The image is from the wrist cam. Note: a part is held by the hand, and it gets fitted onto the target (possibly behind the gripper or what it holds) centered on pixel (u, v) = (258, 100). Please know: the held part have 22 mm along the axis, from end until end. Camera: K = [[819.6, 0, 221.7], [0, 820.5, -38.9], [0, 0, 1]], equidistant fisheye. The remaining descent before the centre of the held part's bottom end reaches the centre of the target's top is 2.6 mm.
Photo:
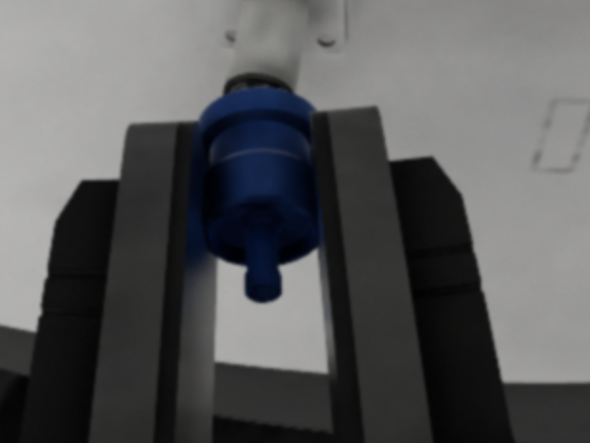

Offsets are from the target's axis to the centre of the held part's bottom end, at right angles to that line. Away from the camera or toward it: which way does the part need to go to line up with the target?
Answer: toward

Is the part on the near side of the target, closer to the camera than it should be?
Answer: No

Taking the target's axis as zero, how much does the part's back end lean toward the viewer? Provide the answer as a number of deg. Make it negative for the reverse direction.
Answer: 7

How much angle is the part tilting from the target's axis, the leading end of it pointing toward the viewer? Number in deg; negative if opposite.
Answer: -7

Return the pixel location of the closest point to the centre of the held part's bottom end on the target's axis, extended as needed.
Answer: [255, 118]

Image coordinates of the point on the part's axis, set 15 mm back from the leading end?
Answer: [261, 236]

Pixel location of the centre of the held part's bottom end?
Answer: [259, 127]

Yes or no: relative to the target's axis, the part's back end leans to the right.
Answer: Yes

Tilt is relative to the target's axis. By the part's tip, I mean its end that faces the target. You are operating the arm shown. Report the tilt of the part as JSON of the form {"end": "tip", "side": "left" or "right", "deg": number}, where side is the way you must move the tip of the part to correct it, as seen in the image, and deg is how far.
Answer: {"end": "tip", "side": "right", "deg": 9}

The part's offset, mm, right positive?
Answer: 0.7 mm

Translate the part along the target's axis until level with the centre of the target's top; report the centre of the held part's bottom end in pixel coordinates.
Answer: [262, 109]

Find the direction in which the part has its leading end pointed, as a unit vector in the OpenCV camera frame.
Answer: [0.01, -0.60, 0.80]

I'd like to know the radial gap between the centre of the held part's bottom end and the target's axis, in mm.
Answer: 1.7 mm
